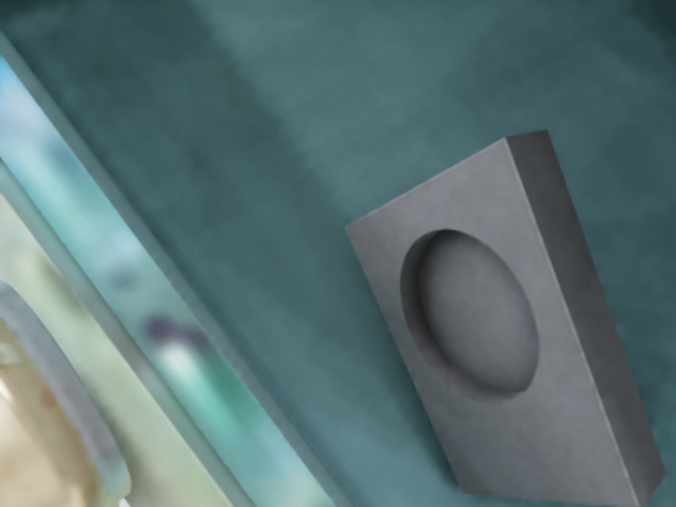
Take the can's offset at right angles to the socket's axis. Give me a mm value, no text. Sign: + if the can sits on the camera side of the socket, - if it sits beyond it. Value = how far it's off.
13.0
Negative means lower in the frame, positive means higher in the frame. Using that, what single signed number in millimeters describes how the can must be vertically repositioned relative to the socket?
-25.5 mm
